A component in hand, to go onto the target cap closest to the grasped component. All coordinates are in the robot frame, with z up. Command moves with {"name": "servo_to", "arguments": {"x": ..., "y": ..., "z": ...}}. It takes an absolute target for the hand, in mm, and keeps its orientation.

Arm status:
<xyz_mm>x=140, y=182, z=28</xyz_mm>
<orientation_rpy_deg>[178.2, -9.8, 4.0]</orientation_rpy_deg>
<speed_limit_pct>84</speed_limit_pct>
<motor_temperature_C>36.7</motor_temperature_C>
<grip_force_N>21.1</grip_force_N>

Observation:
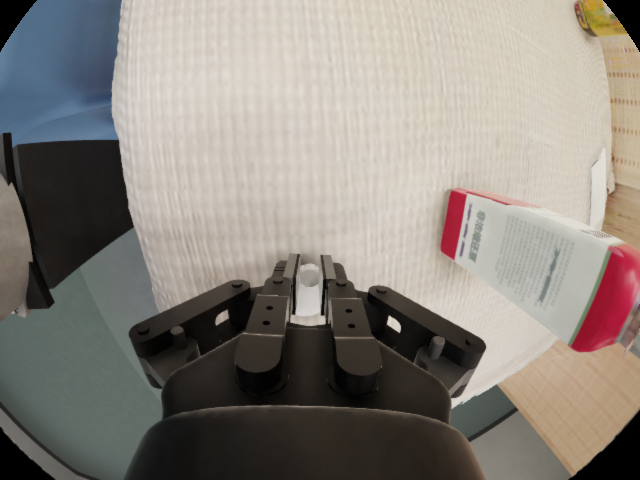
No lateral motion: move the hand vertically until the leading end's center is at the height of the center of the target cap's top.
{"name": "servo_to", "arguments": {"x": 140, "y": 182, "z": 23}}
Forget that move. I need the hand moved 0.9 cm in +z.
{"name": "servo_to", "arguments": {"x": 140, "y": 182, "z": 37}}
